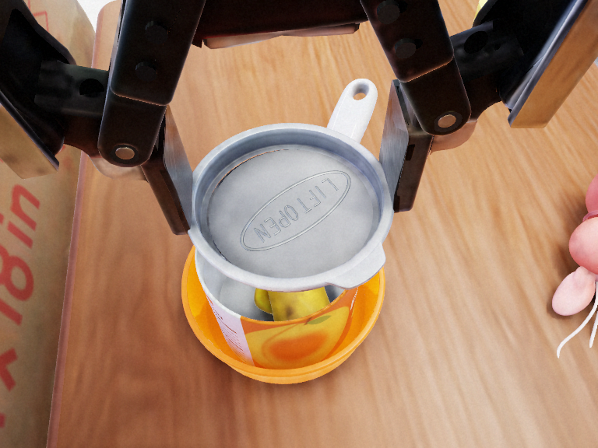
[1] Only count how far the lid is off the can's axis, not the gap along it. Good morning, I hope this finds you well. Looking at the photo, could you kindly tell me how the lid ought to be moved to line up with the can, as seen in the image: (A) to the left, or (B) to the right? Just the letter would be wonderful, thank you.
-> A
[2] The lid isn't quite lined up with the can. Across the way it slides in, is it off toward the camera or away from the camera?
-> toward
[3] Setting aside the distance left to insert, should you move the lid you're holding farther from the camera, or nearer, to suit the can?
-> Farther
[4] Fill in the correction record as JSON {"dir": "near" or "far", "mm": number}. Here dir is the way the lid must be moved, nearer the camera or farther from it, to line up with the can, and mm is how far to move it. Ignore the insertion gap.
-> {"dir": "far", "mm": 4.2}
